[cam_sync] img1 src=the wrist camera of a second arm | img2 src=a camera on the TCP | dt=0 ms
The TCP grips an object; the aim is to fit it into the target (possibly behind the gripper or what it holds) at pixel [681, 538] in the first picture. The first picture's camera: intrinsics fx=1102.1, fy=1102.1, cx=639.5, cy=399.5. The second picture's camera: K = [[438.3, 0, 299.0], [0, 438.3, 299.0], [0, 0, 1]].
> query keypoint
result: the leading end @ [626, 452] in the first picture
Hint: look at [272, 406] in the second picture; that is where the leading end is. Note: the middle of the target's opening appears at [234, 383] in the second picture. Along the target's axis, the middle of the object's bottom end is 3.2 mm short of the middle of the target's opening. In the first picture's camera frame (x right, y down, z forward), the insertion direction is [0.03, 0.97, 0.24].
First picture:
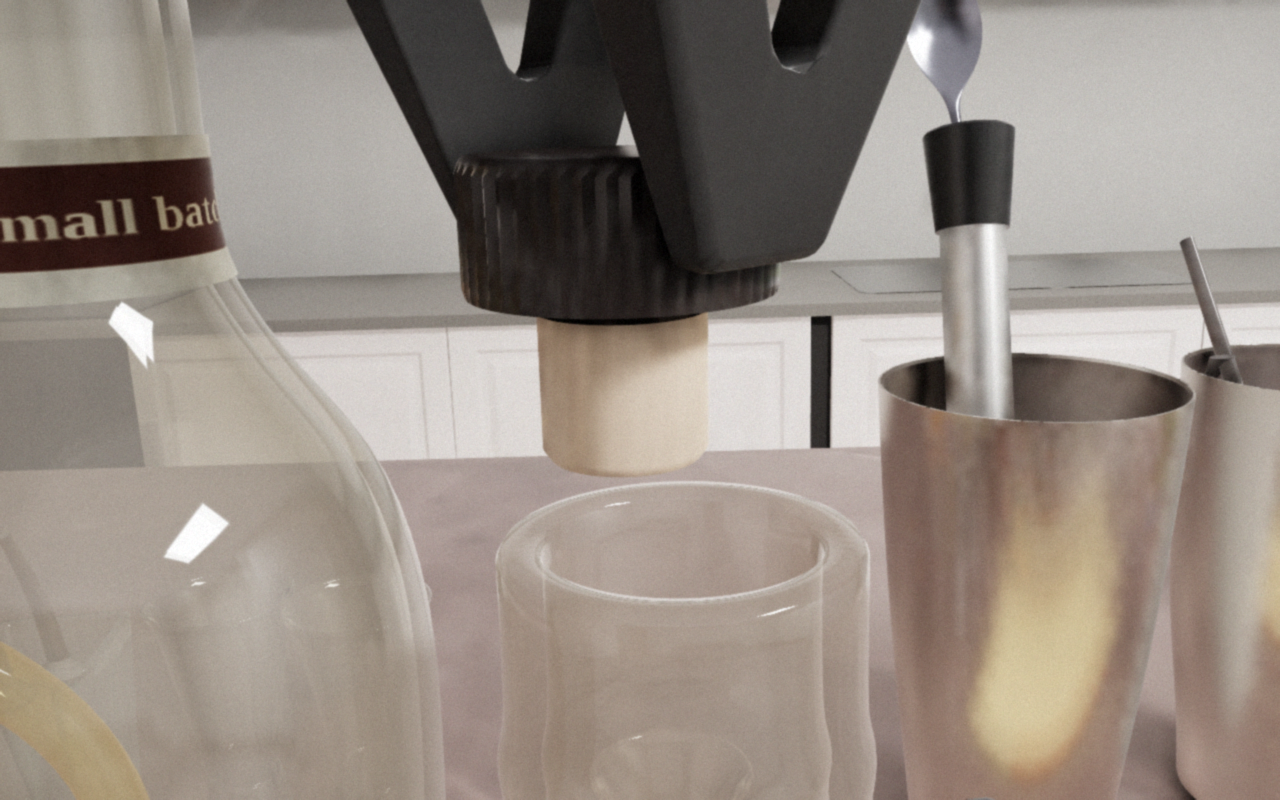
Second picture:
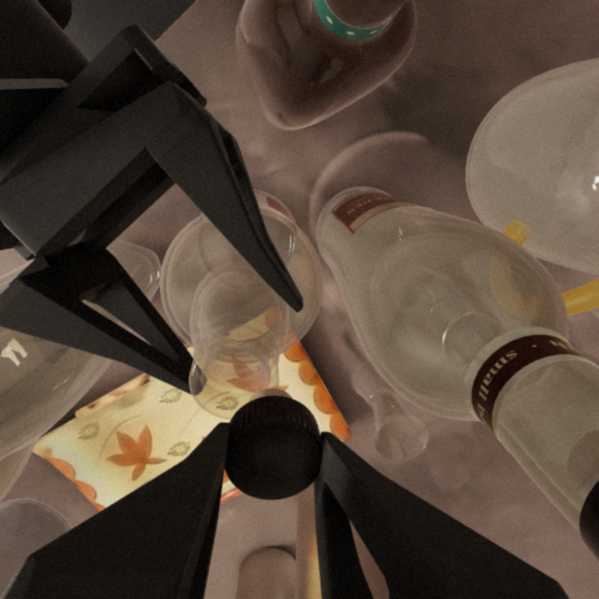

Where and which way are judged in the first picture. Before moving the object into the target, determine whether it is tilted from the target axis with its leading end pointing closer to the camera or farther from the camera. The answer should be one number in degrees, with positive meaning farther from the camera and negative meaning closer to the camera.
+1
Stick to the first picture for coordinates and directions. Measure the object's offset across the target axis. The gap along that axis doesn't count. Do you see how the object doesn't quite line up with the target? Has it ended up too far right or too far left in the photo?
It's ended up too far left.
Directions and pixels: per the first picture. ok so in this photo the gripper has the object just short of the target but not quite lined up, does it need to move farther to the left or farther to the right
farther to the right
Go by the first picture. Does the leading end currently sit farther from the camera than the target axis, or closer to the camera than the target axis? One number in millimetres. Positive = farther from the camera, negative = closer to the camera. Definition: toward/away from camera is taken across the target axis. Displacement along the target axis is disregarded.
+14
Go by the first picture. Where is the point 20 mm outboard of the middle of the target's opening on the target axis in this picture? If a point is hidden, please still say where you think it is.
[675, 293]
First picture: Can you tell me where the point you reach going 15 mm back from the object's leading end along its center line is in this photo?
[621, 292]
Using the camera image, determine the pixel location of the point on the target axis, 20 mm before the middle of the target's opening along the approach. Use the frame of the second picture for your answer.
[231, 419]
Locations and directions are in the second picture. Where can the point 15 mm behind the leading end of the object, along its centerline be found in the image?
[273, 434]
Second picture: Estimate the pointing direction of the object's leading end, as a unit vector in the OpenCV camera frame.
[-0.08, -0.34, 0.94]
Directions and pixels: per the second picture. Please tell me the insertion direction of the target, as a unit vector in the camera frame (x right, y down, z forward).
[-0.09, -0.35, 0.93]
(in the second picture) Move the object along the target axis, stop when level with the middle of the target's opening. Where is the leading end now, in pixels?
[271, 401]
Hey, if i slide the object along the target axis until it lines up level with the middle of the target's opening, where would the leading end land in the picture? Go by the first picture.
[627, 485]
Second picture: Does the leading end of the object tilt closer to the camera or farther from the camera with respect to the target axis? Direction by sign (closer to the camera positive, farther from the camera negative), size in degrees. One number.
0
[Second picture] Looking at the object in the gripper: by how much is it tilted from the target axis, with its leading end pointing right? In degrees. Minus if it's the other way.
+1
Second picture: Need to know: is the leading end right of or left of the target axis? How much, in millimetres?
13 mm right
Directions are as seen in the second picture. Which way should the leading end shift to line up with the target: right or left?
Left
